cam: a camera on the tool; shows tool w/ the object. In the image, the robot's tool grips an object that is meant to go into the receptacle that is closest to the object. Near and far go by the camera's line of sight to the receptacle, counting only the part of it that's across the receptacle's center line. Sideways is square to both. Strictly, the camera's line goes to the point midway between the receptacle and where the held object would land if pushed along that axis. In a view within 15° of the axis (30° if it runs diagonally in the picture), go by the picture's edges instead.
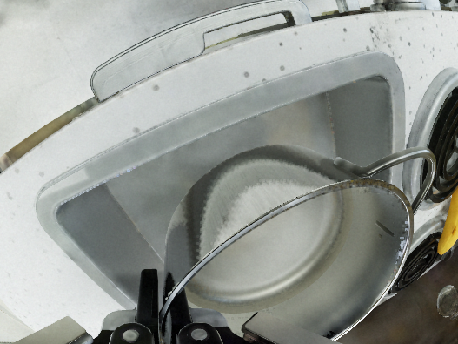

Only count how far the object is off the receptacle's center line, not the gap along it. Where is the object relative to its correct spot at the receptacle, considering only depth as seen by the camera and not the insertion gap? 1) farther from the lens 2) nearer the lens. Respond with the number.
2

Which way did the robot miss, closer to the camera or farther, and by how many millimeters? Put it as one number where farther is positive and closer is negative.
-10.1 mm
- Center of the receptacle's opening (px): (259, 239)

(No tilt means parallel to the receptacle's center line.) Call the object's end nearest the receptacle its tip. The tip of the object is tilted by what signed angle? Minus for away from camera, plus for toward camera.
-3°

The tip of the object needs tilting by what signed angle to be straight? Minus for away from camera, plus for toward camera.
+3°
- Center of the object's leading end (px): (261, 235)

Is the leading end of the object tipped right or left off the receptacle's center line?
Left

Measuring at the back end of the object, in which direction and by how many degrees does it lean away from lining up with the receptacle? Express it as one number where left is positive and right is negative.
-5°
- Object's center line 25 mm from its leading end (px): (276, 262)
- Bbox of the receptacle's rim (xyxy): [46, 71, 389, 327]
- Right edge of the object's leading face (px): (330, 195)
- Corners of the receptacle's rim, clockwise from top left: (46, 211), (389, 71), (378, 245), (163, 327)
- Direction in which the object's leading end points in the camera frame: [-0.10, -0.46, 0.88]
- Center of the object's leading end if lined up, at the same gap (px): (262, 246)
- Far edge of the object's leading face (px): (279, 279)
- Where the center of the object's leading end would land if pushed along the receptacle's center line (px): (258, 228)
